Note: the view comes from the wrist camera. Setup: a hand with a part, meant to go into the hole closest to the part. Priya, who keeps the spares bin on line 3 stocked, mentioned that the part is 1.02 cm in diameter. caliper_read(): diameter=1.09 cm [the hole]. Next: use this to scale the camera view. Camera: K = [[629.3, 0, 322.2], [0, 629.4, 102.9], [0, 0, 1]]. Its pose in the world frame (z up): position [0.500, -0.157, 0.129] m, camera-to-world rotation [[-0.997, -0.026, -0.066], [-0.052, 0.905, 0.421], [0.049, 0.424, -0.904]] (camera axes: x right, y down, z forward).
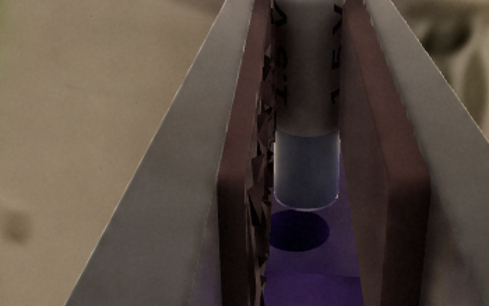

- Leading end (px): (306, 201)
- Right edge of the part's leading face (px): (338, 202)
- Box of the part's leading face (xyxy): [274, 185, 337, 219]
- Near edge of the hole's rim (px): (293, 251)
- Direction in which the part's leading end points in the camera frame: [-0.02, 0.92, 0.40]
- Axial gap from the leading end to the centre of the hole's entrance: 2.4 mm
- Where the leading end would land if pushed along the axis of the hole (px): (305, 213)
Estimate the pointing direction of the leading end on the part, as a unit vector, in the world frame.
[-0.03, 1.00, 0.03]
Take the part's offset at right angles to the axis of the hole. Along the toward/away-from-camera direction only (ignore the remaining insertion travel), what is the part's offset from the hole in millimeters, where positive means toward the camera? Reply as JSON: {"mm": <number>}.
{"mm": -4.3}
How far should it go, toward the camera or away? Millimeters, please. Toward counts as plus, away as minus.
+4.3 mm
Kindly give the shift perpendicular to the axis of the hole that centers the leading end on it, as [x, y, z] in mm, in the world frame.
[1.8, 0.0, 4.3]
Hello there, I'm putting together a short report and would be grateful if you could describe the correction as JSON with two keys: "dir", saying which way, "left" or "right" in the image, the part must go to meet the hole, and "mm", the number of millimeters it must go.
{"dir": "left", "mm": 1.6}
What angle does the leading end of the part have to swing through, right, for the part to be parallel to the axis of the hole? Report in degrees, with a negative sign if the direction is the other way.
-1.7
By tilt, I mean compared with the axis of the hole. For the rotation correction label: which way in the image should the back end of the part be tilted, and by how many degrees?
Right, 1.7°
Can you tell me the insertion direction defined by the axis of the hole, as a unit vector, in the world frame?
[0.00, 1.00, 0.00]
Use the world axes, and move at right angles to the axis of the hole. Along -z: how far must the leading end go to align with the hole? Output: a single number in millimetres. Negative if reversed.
-4.3
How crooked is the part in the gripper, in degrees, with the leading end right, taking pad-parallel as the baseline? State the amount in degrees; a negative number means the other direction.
-0.1
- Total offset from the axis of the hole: 4.6 mm
